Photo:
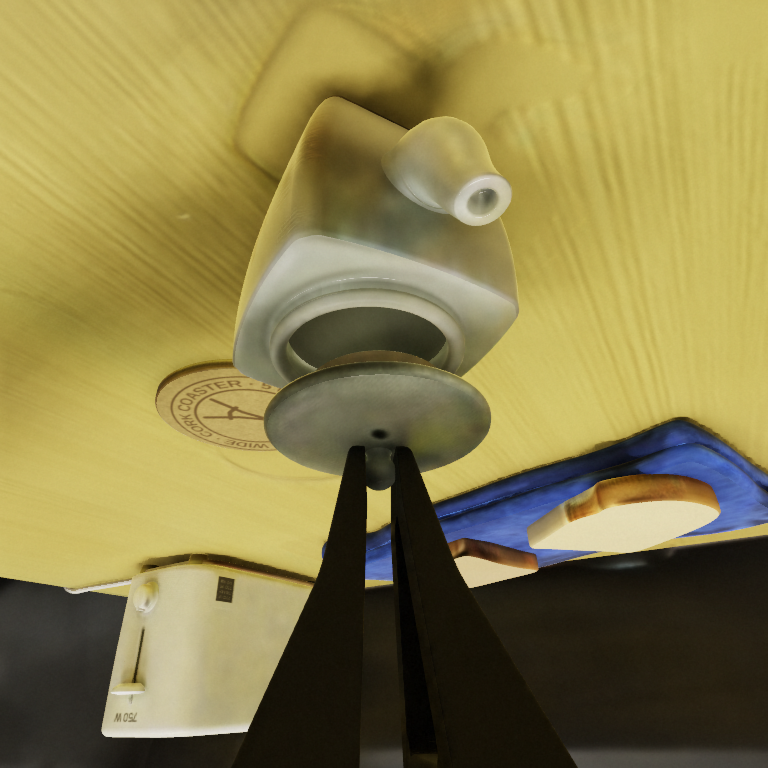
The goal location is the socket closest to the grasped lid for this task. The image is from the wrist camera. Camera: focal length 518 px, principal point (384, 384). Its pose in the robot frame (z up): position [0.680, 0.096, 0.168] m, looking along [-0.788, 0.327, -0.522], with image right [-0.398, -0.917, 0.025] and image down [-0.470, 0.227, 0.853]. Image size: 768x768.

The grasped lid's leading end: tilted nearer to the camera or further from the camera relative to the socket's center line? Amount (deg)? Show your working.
If it were straight, the grasped lid would be seen about 59° from end-on
It's seen about 58° from end-on
Its tail end leans 59 - 58 = 1° nearer to the camera, so its leading end points further from the camera
=> 1° further
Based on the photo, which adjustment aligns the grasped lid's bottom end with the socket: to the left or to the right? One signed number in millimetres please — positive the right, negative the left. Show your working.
Leading end at (377, 391), socket at (368, 361)
Gap along the axis ≈ 3.2 mm
Pushed straight in, it lands at (376, 380)
Its miss has a component of 7.9 px to the right
Scale that way ≈ 3.92 px/mm
Offset = 7.9 / 3.92 = 2.0 mm
=> -2.0
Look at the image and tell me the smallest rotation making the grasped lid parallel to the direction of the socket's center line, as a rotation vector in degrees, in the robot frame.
[-1, -1, 0]
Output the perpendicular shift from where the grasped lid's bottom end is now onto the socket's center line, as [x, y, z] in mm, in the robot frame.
[9.0, -1.8, 0.0]
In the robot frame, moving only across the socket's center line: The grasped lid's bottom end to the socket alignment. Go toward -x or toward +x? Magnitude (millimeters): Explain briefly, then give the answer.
Move to the right ≈ -2.0 mm, along [-0.41, -0.91, 0.00]
Move further from the camera ≈ -8.9 mm, along [-0.91, 0.41, 0.00]
x: -2.0 × -0.41 + -8.9 × -0.91 = 8.9 mm
=> 8.9 mm +x
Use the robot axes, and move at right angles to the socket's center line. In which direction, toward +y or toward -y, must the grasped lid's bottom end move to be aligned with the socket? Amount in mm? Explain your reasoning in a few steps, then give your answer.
Move to the right ≈ -2.0 mm, along [-0.41, -0.91, 0.00]
Move further from the camera ≈ -8.9 mm, along [-0.91, 0.41, 0.00]
y: -2.0 × -0.91 + -8.9 × 0.41 = -1.8 mm
=> 1.8 mm -y
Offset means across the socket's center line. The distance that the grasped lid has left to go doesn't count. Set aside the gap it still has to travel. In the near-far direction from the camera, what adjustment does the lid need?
Move it nearer the camera.
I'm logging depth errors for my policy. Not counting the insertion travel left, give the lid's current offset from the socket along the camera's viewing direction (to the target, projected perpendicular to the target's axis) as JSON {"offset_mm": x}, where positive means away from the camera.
{"offset_mm": 8.9}
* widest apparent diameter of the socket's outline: 166 px
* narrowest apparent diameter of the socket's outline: 93 px
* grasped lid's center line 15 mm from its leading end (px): (378, 443)
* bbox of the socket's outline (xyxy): [285, 308, 451, 402]
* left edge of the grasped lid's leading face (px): (306, 392)
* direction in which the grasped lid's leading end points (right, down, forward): [-0.03, -0.84, 0.54]
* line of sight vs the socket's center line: 56°
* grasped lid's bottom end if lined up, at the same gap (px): (368, 372)
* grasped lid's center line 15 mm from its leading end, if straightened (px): (378, 443)
